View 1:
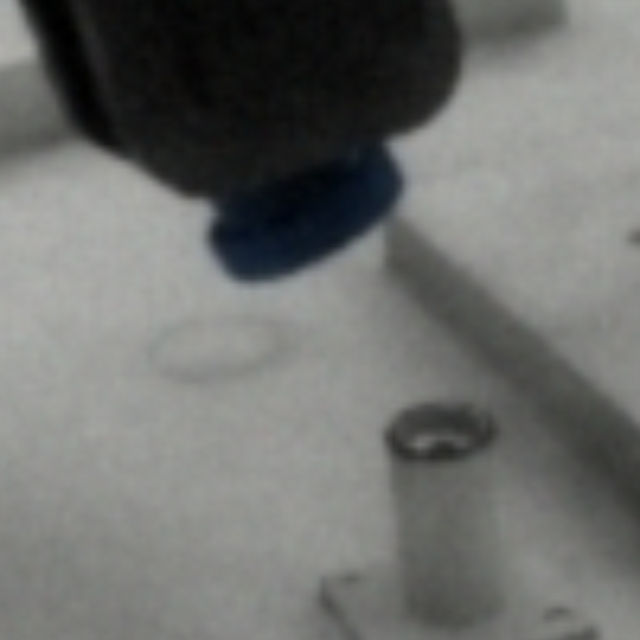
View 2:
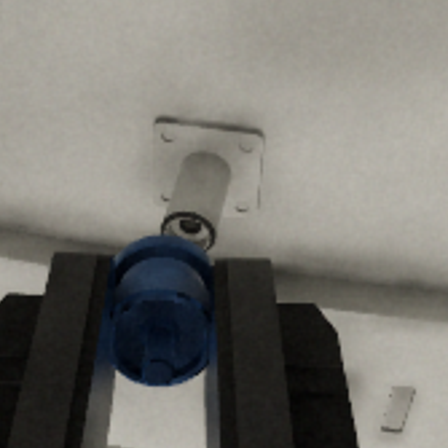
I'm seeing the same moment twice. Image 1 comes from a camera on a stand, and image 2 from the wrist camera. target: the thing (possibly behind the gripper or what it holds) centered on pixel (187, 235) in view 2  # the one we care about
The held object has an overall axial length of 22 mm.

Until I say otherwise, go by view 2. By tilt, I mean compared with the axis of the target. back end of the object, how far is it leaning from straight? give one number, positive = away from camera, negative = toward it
-20.4°

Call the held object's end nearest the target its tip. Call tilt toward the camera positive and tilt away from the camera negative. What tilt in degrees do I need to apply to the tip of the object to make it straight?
+20.4°

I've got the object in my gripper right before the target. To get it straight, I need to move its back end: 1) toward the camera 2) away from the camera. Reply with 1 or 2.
2

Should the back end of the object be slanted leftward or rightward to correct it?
It should be slanted leftward.

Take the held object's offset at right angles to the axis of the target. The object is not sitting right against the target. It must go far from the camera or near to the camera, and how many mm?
Far from the camera, by 7.4 mm.

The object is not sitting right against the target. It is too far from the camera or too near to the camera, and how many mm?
Too near to the camera, by 7.4 mm.
